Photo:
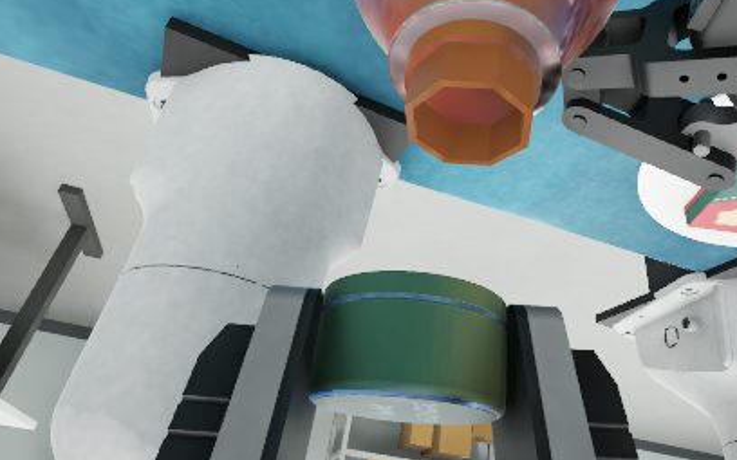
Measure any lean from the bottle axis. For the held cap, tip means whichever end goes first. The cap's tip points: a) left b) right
a

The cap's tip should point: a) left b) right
b

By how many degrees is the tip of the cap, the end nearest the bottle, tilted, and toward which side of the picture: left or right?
2° to the left

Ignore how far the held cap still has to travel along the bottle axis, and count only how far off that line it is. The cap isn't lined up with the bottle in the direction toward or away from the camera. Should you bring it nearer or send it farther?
Nearer

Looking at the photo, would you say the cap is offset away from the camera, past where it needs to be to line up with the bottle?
Yes

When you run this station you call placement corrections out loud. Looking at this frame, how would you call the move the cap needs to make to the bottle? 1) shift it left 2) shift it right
2

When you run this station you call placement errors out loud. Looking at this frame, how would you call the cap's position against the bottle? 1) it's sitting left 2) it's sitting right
1

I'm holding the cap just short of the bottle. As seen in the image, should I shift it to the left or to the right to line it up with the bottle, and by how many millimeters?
To the right, 5.3 mm

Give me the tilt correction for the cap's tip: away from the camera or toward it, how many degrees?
Away from the camera, 4°

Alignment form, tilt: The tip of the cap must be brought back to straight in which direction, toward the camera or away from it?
The tip must be brought back 4° away from the camera.

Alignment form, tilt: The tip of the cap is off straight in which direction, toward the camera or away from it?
The tip is off straight by 4° toward the camera.
